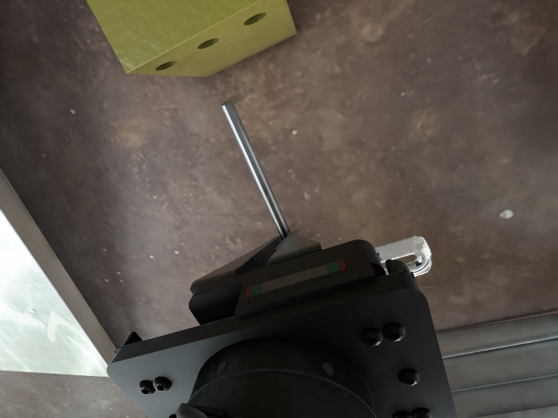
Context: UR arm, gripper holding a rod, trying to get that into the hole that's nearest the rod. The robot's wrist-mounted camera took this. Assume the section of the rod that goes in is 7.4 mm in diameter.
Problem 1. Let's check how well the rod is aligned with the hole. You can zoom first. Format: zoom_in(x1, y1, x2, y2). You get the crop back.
zoom_in(140, 30, 280, 170)
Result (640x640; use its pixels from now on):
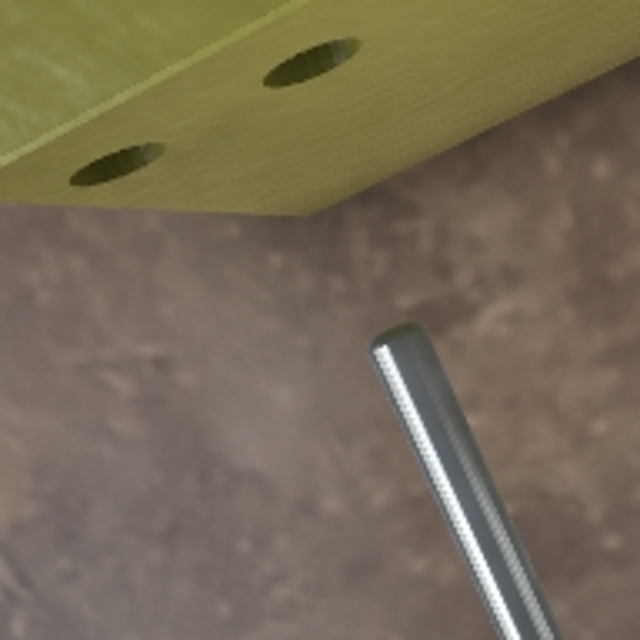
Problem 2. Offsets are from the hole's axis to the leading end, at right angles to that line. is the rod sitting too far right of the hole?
no
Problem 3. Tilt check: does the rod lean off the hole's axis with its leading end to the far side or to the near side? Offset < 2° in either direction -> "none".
none
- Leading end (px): [391, 329]
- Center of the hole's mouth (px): [312, 63]
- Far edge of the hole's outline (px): [317, 76]
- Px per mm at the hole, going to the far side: 2.5
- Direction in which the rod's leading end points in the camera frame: [-0.38, -0.86, -0.35]
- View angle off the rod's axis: 87.0°
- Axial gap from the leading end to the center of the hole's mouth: 2.7 cm
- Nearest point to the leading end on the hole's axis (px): [421, 315]
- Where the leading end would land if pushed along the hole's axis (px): [282, 82]
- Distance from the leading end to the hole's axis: 0.4 cm
